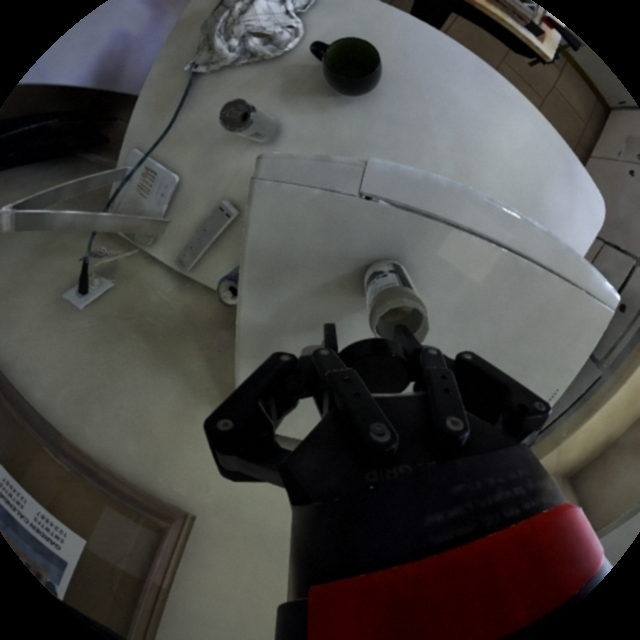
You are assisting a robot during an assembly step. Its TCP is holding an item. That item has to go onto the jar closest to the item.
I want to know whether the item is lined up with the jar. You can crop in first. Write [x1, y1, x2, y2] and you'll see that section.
[300, 220, 530, 450]
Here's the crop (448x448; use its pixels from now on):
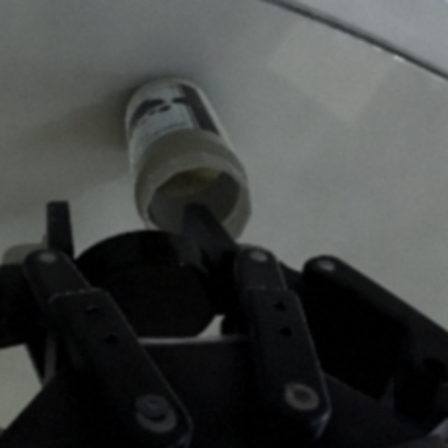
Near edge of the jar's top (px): [190, 164]
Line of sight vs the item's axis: 50 degrees
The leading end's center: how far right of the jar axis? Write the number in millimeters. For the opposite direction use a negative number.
-23
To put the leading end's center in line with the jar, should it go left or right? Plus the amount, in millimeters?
Right, 23 mm
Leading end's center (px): [138, 284]
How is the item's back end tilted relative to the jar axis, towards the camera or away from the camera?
Away
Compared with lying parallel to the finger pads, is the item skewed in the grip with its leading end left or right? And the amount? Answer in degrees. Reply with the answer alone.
0 degrees
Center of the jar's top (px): [197, 213]
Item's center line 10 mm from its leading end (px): [142, 311]
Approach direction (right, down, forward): [0.10, -0.51, 0.86]
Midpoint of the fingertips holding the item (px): [124, 226]
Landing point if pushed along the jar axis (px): [133, 224]
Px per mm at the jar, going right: 2.9
